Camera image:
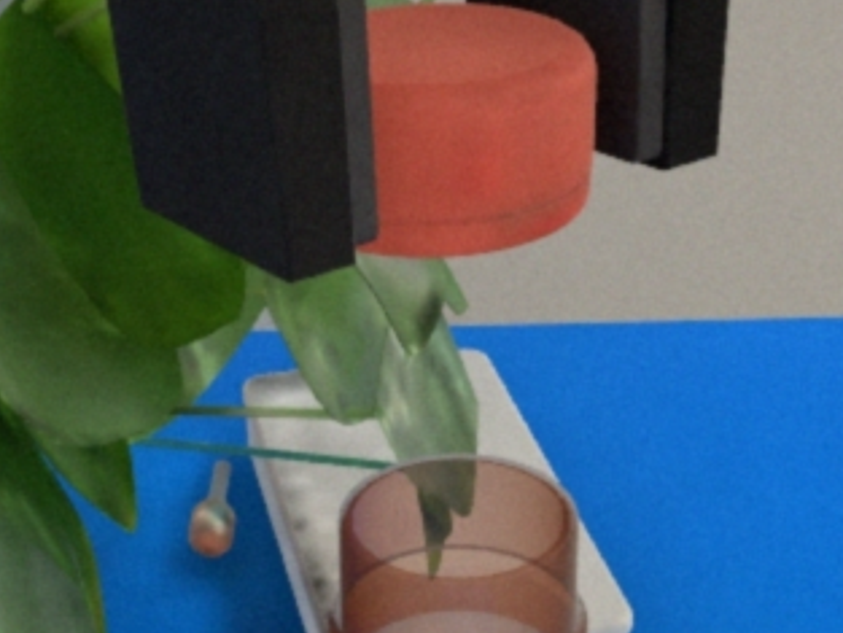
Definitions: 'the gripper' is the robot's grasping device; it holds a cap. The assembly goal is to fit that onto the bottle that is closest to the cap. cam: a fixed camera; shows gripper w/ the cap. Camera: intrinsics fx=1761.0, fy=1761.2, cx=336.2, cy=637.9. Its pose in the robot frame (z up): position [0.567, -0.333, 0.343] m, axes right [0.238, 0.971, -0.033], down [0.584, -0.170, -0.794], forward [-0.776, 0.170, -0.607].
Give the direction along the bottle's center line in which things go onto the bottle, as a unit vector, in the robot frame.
[0.00, 0.00, -1.00]
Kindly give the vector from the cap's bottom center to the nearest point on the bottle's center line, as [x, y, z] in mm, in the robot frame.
[5.7, 0.9, 0.0]
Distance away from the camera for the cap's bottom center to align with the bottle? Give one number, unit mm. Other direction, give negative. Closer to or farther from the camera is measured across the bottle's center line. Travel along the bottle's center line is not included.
-5.2
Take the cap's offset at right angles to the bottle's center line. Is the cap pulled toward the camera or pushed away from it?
pushed
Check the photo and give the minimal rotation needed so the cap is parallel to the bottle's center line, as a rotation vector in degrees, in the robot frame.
[0, 2, 0]
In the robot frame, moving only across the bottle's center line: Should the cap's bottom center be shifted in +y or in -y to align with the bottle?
+y
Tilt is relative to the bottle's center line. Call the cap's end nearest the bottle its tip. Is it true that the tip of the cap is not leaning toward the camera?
No
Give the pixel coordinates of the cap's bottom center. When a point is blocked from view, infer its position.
(434,198)
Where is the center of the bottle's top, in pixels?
(458,515)
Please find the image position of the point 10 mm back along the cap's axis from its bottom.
(433,95)
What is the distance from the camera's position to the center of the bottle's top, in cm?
18.7 cm
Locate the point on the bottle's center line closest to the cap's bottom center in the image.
(461,221)
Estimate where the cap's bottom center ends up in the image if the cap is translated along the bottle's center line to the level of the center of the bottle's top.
(434,488)
